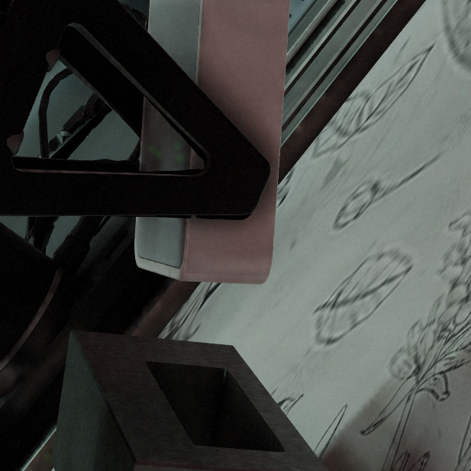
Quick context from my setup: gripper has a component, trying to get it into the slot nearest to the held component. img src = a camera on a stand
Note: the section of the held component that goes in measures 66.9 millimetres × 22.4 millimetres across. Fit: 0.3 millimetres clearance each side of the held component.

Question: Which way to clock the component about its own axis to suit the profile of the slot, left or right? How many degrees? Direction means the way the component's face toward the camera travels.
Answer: 0°
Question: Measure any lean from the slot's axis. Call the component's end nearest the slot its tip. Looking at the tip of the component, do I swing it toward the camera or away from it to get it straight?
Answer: Away
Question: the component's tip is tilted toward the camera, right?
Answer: yes
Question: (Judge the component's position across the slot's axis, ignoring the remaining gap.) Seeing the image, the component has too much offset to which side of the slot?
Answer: The left
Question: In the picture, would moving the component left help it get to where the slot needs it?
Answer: No
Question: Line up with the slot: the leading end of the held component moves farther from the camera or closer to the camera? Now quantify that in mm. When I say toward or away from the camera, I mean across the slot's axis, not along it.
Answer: Closer, 16.4 mm
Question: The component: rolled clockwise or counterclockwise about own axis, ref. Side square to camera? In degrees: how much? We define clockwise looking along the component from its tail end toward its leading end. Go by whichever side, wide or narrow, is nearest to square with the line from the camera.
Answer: Counterclockwise, 13°
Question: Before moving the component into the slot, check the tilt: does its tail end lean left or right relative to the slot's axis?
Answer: Left
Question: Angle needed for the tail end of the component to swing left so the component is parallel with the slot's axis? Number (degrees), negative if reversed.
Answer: -6
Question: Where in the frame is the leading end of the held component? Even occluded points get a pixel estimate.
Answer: [197, 276]
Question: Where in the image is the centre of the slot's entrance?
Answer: [211, 404]
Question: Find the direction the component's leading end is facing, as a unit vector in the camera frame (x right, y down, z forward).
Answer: [-0.06, 1.00, 0.06]
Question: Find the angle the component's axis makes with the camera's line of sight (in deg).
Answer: 87°
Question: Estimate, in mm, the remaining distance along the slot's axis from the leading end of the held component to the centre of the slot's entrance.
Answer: 28.4 mm
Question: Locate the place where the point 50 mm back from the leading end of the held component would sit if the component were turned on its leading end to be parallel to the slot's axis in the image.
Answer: [228, 84]
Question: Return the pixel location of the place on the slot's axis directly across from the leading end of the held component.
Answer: [229, 295]
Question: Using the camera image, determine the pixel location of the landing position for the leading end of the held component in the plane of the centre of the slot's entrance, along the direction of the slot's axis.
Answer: [181, 380]
